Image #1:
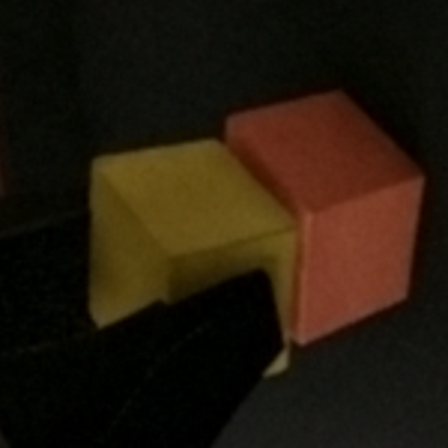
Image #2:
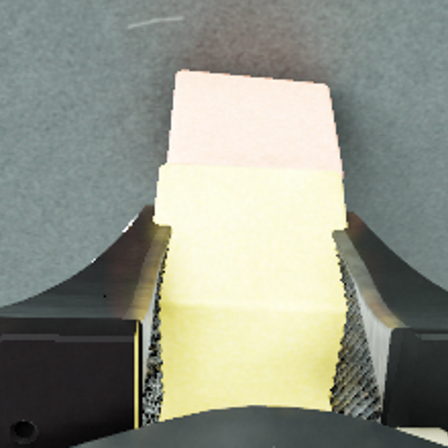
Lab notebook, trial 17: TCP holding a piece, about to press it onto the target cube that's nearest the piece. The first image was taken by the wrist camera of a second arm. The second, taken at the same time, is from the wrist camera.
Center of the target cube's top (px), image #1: (259, 232)
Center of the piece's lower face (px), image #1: (250, 253)
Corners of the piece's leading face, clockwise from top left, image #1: (217, 136), (302, 223), (289, 369), (205, 278)
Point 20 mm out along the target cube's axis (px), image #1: (187, 258)
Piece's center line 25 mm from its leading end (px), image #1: (160, 276)
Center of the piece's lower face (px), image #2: (246, 228)
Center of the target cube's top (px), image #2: (246, 235)
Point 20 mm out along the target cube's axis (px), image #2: (246, 304)
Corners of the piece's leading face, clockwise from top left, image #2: (160, 159), (342, 168), (323, 290), (159, 283)
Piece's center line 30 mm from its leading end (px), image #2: (245, 351)
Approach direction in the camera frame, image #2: [-0.02, -0.51, 0.86]
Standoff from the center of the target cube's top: 2.7 mm
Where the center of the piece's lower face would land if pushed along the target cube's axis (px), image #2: (246, 220)
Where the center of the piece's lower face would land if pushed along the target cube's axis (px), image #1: (259, 249)
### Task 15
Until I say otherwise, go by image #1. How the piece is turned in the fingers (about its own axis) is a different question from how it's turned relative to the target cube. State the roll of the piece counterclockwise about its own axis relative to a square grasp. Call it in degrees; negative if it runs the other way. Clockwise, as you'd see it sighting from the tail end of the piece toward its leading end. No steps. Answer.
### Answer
-1
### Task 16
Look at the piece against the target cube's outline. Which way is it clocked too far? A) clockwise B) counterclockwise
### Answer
B
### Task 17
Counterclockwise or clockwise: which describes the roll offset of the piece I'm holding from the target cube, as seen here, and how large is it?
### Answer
Counterclockwise, 4°.
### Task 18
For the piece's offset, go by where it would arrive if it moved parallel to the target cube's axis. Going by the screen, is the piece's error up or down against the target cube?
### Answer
The error is down on the screen.
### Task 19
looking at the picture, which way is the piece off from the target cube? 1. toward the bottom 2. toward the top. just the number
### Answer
1
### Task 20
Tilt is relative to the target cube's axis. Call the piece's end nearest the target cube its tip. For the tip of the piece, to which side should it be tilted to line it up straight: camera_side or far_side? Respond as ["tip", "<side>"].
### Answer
["tip", "camera_side"]
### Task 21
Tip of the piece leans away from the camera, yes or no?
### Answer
Yes
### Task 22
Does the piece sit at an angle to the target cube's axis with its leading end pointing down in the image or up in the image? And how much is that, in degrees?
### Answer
Down, 4°
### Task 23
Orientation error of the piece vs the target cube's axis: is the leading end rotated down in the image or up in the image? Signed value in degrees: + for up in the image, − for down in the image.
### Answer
-4
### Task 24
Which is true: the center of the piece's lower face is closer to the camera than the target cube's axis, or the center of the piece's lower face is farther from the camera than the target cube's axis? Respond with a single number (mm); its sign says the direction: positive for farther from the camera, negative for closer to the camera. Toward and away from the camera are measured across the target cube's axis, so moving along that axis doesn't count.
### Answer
+2.4
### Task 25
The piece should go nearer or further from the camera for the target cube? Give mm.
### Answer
Nearer, 2.4 mm.
